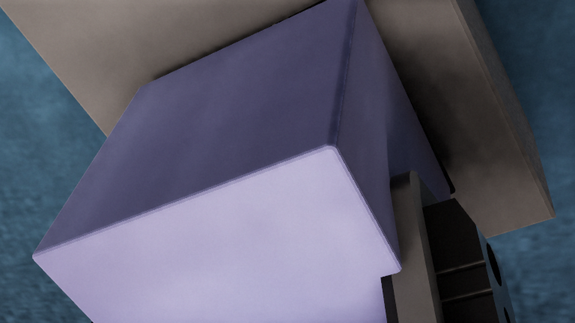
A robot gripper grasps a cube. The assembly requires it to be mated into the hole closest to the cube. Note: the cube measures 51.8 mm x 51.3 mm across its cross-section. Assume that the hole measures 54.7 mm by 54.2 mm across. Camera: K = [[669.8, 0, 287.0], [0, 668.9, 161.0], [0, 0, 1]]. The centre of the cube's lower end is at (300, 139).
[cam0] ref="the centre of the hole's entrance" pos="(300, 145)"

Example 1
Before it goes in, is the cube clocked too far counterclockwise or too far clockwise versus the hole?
clockwise
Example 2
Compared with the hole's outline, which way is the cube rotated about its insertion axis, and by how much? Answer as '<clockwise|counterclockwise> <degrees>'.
clockwise 2
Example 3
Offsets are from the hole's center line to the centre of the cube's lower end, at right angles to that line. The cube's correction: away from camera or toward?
Away from the camera.
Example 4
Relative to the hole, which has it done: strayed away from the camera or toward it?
toward
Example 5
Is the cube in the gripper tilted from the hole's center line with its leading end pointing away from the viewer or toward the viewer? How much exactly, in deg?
0°
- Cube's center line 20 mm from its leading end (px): (287, 197)
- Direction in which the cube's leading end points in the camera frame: [0.14, -0.58, 0.80]
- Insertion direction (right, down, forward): [0.15, -0.57, 0.81]
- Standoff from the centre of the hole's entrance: 2.9 mm
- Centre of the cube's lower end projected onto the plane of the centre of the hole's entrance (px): (302, 132)
